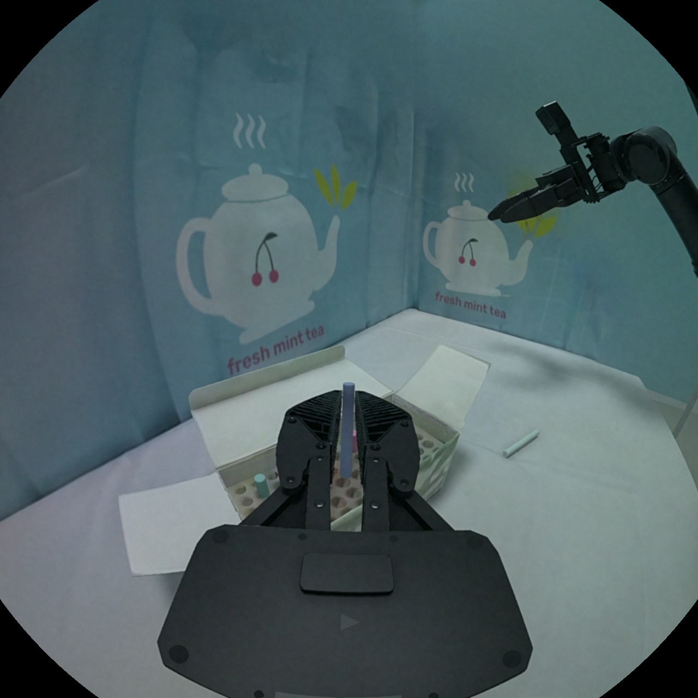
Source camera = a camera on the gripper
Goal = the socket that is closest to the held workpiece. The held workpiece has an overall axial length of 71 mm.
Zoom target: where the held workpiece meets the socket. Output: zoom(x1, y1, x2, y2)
zoom(290, 430, 390, 530)
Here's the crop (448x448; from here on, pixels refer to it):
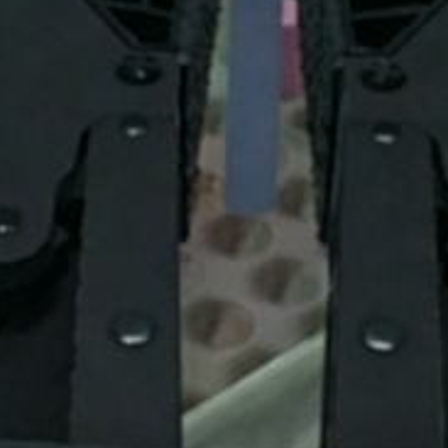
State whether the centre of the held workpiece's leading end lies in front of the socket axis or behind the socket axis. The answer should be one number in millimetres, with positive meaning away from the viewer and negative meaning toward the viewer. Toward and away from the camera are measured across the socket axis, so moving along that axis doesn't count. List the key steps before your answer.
Bottom at (249, 202), socket at (247, 236)
Gap along the axis ≈ 4.5 mm
Pushed straight in, it lands at (249, 219)
Its miss has a component of 17.4 px away from the viewer
Scale that way ≈ 4.57 px/mm
Offset = 17.4 / 4.57 = 3.8 mm
Answer: 3.8
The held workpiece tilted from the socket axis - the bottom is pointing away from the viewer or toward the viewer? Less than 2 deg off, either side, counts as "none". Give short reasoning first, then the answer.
Bottom at (249, 202)
30 mm back along its center line: (255, 41)
If it were straight, that would be at (252, 74)
The difference has a component of 39.2 px away from the viewer
At about 4.46 px/mm, that's 39.2 / 4.46 = 8.8 mm
Its tail end leans asin(8.8 / 30) = 17° that way, so its bottom points toward the viewer
Answer: toward
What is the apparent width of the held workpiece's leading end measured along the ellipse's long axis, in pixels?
52
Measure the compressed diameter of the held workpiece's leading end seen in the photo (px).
27
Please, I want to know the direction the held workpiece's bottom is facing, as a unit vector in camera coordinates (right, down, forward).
[-0.03, 0.99, 0.14]
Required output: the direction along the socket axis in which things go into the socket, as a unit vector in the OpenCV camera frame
[-0.02, 0.90, 0.43]
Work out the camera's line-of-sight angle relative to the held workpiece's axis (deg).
57
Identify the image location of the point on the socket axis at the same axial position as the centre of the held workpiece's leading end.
(247, 219)
